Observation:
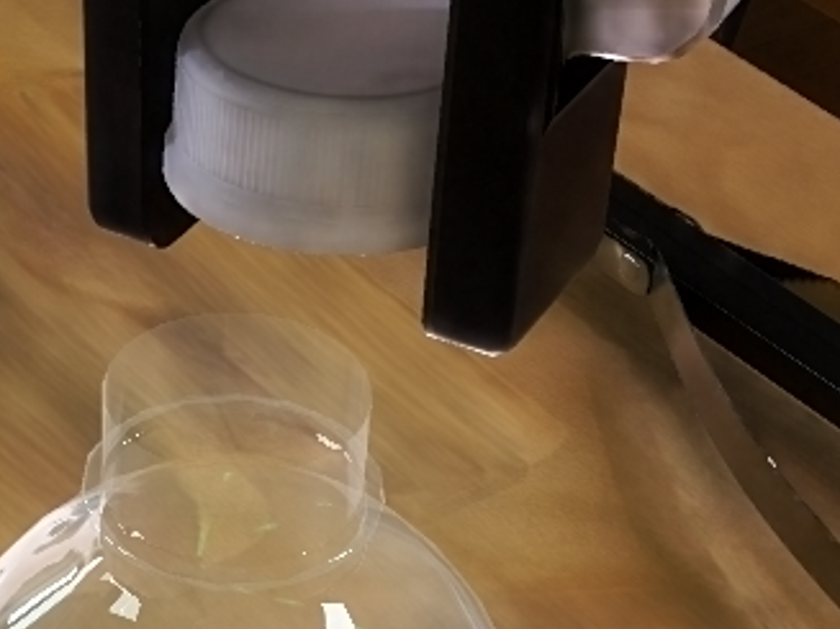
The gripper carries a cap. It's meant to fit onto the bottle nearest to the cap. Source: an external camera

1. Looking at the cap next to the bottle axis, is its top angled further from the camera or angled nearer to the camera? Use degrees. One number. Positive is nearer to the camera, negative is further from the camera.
-5
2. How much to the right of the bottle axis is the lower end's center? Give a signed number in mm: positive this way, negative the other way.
7
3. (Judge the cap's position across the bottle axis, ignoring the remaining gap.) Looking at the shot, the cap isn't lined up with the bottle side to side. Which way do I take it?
Left
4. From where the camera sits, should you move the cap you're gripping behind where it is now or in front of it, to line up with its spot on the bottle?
In front
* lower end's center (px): x=334, y=173
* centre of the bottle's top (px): x=232, y=477
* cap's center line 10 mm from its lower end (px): x=342, y=59
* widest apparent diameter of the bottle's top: 305 px
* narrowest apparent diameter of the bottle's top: 190 px
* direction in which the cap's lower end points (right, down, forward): [0.00, 0.77, 0.64]
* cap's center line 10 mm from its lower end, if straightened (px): x=342, y=63
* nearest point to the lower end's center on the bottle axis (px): x=246, y=190
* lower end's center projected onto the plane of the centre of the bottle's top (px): x=312, y=460
